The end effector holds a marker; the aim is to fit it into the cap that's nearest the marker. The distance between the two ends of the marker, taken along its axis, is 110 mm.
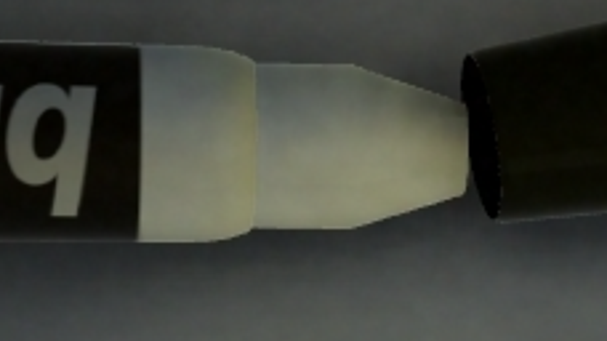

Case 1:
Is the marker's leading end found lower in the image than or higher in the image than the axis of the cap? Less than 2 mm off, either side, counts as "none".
none
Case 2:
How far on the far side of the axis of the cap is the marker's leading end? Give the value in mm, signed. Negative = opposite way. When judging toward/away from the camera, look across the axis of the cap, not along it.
1.3
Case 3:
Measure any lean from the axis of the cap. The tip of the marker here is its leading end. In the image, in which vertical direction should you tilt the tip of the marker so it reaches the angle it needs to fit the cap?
Up
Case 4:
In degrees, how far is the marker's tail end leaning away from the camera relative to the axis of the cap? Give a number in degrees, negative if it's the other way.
5
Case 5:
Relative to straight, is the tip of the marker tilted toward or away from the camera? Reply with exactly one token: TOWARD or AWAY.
TOWARD
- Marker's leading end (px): x=464, y=149
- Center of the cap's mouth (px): x=483, y=137
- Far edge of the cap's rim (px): x=468, y=139
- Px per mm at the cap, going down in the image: 11.4
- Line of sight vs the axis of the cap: 80°
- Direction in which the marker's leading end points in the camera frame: [0.99, 0.01, 0.14]
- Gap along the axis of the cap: 1.6 mm
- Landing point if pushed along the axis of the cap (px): x=482, y=146
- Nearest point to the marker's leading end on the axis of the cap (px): x=465, y=140
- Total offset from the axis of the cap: 1.5 mm
